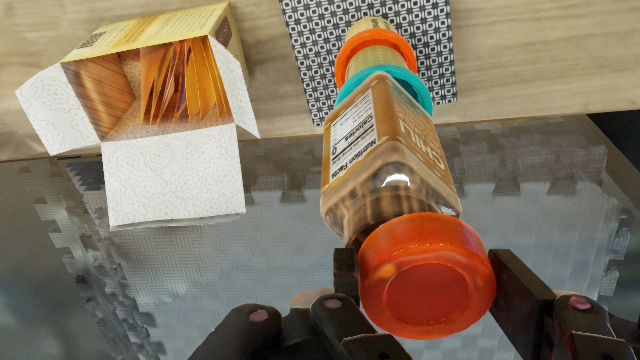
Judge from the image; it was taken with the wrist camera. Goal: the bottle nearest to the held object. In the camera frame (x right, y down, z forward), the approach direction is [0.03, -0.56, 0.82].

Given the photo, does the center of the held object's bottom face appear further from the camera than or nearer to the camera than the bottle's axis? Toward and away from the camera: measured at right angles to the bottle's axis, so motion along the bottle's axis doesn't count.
Further
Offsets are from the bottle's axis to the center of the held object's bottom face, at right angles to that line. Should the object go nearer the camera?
Yes
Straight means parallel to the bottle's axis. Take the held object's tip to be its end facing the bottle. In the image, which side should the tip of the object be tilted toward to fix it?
Right
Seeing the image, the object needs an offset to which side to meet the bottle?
The left
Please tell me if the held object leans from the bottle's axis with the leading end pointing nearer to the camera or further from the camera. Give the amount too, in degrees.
Further, 1.7 degrees
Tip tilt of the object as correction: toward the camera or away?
As correction, the tip should be tilted 1.7° toward the camera.
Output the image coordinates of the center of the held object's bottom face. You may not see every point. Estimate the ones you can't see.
(420, 263)
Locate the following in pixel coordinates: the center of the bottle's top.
(396, 256)
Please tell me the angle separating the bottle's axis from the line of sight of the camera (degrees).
43.7 degrees
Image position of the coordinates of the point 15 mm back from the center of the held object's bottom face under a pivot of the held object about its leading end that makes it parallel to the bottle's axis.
(426, 296)
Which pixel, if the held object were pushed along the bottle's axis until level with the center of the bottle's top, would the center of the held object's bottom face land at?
(419, 258)
